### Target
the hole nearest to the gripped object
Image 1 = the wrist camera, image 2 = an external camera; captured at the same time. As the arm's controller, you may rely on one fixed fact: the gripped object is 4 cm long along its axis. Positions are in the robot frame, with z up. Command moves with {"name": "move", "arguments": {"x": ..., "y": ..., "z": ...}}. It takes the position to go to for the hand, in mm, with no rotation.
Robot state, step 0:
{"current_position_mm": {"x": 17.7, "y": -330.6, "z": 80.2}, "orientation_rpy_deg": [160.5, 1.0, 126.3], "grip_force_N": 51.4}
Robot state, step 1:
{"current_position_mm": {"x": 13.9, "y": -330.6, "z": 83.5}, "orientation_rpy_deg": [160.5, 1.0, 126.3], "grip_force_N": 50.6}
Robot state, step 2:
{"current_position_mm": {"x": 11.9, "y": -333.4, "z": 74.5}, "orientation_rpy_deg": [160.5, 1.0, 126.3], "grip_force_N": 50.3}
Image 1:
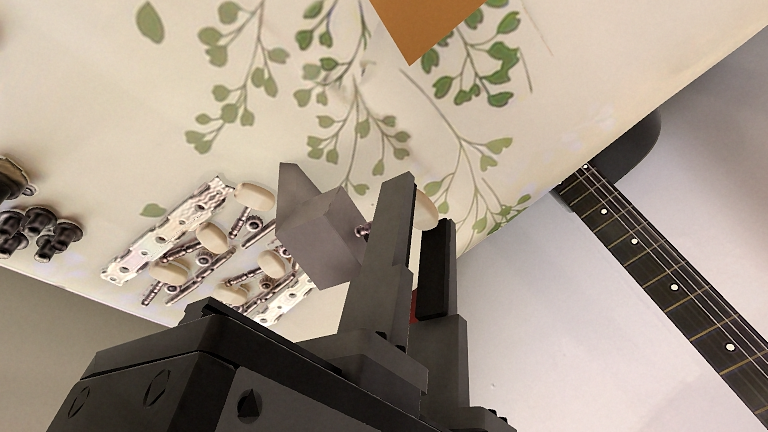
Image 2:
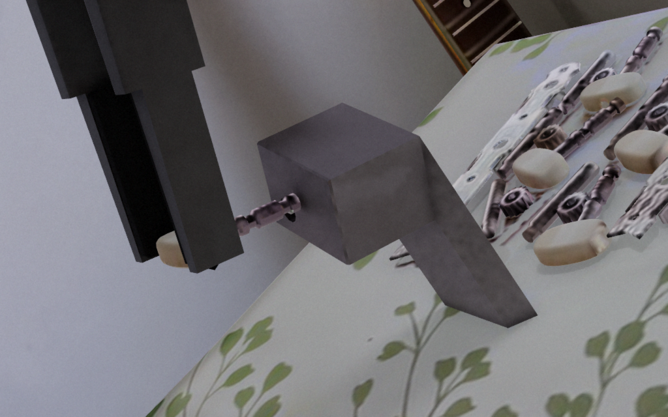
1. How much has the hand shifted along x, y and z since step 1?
{"x": -2.0, "y": -2.8, "z": -9.0}
